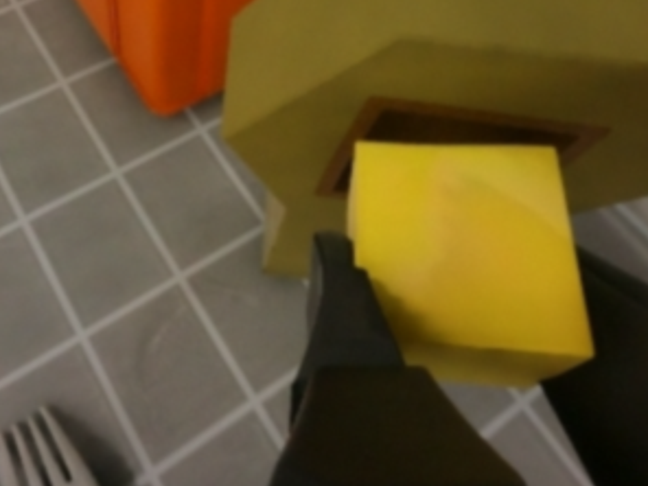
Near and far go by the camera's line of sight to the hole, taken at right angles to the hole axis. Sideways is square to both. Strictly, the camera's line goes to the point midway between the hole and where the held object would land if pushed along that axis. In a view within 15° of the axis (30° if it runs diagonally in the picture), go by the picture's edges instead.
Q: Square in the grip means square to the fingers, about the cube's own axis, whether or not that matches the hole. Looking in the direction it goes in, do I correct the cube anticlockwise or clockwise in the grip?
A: clockwise

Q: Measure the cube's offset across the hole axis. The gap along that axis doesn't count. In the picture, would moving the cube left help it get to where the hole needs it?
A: No

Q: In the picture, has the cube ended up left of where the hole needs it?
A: Yes

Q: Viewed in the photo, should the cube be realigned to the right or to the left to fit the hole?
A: Right

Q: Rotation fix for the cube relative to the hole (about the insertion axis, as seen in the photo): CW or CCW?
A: CW

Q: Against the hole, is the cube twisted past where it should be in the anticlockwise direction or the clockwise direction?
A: anticlockwise

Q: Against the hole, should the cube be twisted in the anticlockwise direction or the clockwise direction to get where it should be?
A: clockwise

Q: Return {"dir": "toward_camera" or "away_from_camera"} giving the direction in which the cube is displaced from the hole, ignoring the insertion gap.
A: {"dir": "toward_camera"}

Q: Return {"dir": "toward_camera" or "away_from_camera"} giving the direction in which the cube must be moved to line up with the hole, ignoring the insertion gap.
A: {"dir": "away_from_camera"}

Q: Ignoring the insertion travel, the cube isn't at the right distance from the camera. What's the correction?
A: Move it farther from the camera.
